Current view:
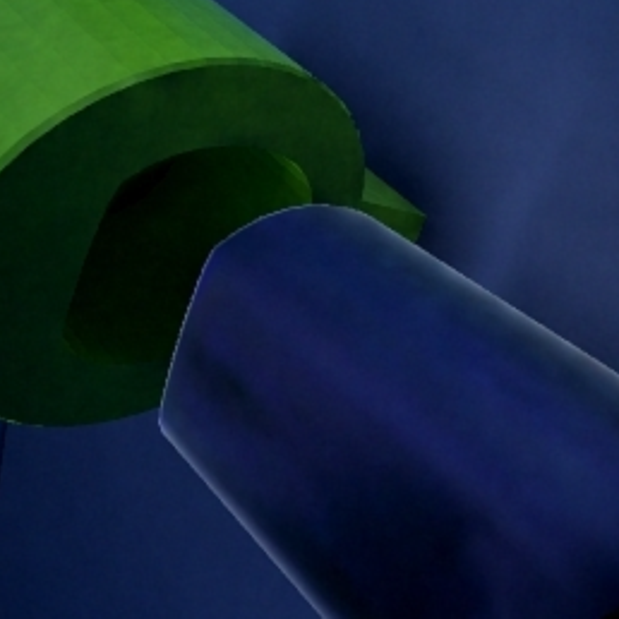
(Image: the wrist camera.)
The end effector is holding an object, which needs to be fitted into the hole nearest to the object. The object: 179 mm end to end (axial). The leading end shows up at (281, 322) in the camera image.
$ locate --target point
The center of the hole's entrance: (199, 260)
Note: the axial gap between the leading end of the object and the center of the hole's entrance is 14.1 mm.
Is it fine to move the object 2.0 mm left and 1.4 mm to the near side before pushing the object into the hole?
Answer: No. Swing the object's tail end 4° left and 8° to the far side, pivoting on its leading end. Then make that move, and push it straight in.
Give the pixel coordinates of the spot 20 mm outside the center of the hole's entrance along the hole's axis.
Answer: (294, 361)
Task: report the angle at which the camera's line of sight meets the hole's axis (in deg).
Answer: 51°
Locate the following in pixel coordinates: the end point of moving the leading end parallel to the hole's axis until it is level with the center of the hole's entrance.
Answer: (217, 255)
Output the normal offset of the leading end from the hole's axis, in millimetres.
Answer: 2.4 mm
